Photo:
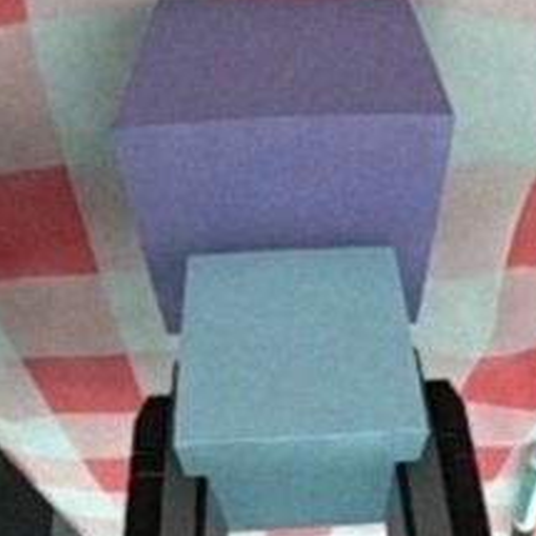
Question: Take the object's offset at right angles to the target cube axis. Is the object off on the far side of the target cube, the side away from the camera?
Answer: Yes
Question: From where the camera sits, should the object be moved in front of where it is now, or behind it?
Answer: in front
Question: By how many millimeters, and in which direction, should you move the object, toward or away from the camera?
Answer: 17.6 mm toward the camera
